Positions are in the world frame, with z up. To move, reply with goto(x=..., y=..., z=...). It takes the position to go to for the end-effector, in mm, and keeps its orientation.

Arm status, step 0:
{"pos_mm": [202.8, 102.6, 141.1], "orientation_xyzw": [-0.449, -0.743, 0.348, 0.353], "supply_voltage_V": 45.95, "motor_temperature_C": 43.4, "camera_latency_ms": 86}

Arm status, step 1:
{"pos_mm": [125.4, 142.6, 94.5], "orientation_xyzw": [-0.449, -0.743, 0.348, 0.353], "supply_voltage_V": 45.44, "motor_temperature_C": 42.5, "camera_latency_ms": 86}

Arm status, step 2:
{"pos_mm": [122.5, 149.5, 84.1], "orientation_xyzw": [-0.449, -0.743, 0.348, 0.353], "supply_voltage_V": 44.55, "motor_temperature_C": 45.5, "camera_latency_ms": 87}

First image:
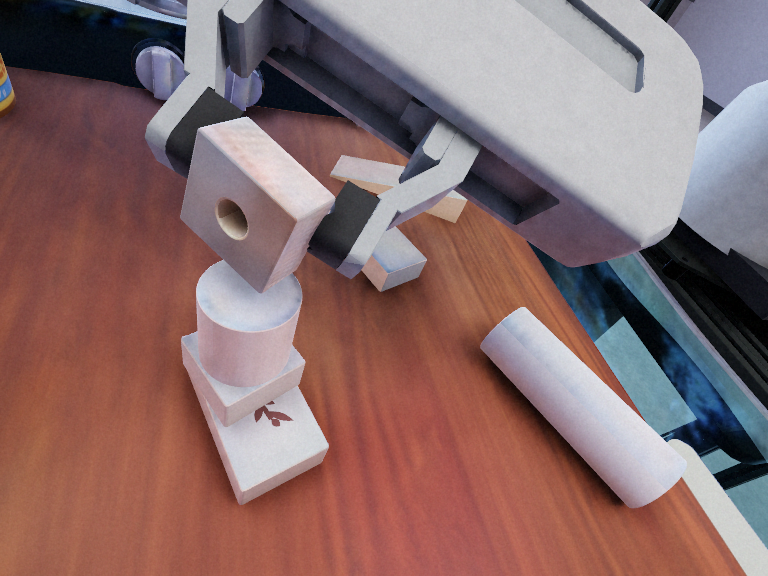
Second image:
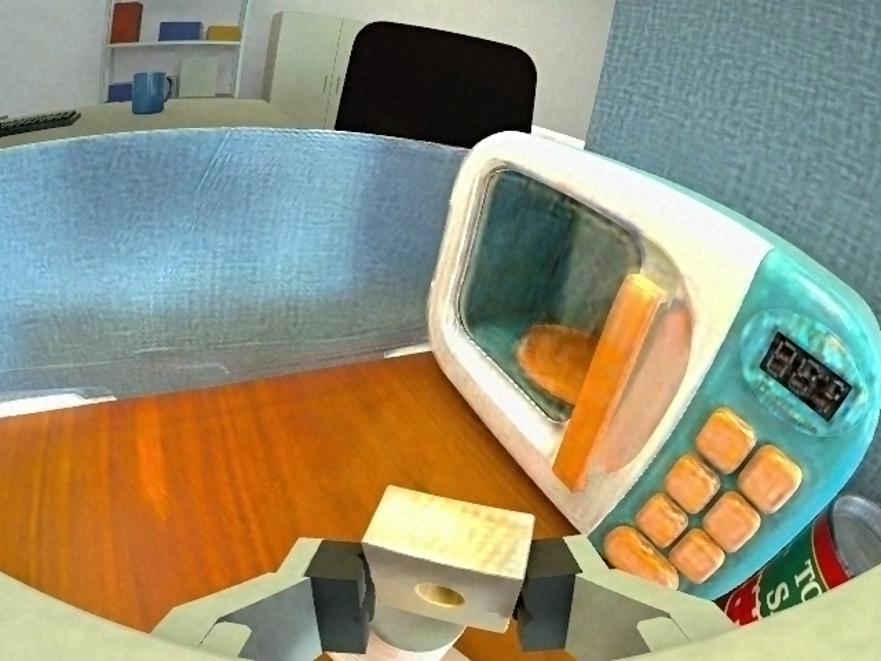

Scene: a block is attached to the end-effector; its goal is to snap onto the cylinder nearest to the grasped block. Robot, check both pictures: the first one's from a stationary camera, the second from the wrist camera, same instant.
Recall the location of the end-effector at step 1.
[125.4, 142.6, 94.5]
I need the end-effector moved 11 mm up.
goto(x=122.5, y=149.5, z=95.1)
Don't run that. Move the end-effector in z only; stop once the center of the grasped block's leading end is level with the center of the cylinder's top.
goto(x=122.5, y=149.5, z=71.6)
